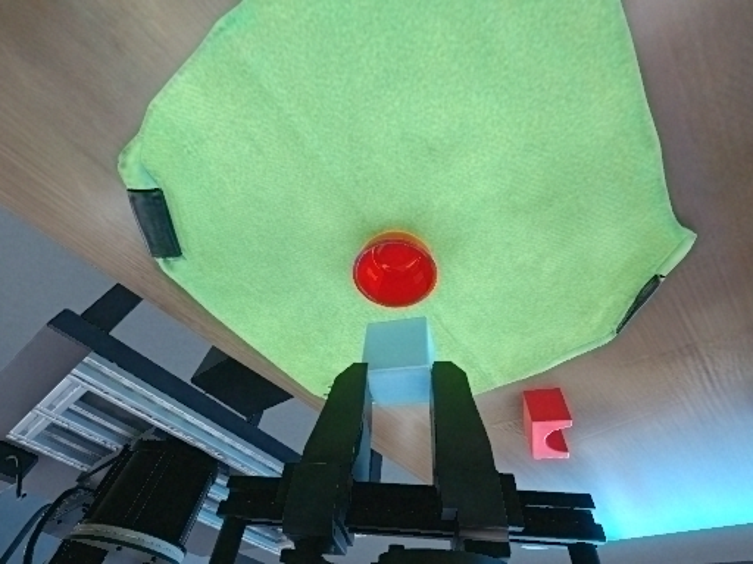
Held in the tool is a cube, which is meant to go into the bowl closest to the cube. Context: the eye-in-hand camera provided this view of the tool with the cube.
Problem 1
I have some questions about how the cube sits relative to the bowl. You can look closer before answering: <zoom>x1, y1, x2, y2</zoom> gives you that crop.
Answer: <zoom>250, 170, 530, 450</zoom>
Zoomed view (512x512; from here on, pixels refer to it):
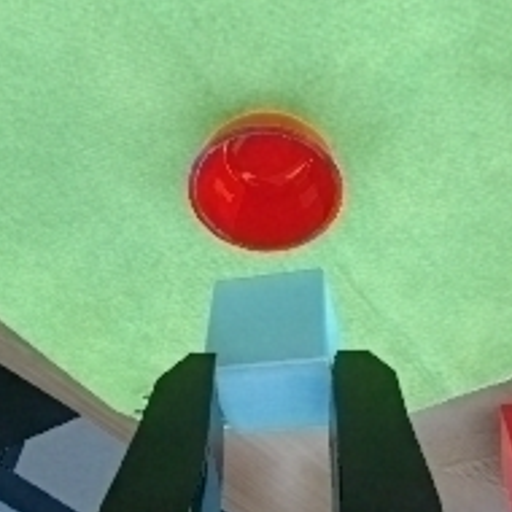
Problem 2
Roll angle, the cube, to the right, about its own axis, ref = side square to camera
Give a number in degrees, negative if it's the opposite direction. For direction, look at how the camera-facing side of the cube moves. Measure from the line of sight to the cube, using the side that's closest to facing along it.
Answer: -13
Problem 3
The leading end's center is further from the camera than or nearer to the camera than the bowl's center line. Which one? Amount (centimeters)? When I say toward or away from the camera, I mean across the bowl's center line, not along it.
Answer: 0.84 cm nearer
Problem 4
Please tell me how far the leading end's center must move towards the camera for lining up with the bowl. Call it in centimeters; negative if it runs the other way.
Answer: -0.84
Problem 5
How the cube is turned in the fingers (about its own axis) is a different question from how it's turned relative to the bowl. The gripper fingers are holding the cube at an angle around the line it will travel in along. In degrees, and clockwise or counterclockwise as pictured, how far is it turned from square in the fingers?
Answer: 10 degrees, counterclockwise
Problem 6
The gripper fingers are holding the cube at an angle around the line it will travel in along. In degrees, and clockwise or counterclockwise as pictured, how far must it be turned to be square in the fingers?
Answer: 10 degrees, clockwise
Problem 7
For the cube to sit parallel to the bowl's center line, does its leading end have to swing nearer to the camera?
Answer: no
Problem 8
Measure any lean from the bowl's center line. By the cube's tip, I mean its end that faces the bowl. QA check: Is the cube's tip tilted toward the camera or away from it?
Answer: The tip is tilted 4° toward the camera.
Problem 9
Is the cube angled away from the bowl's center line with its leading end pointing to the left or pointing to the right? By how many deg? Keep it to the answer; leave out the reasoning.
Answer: 1° left
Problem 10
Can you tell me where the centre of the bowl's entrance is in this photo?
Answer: (264, 194)
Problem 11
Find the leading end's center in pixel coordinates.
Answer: (278, 307)
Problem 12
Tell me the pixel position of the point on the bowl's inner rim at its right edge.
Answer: (335, 199)
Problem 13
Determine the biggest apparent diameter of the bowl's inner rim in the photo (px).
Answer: 140
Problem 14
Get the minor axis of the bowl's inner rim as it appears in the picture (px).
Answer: 113
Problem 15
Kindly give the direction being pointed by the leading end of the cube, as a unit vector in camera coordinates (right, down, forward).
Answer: [0.08, -0.65, 0.75]
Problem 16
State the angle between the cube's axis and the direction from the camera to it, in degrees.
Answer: 50
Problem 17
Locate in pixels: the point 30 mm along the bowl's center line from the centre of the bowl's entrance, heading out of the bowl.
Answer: (258, 261)
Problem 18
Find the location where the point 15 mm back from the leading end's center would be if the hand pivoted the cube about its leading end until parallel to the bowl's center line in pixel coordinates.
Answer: (275, 360)
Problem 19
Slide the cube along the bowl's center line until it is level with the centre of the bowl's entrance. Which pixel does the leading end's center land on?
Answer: (285, 172)
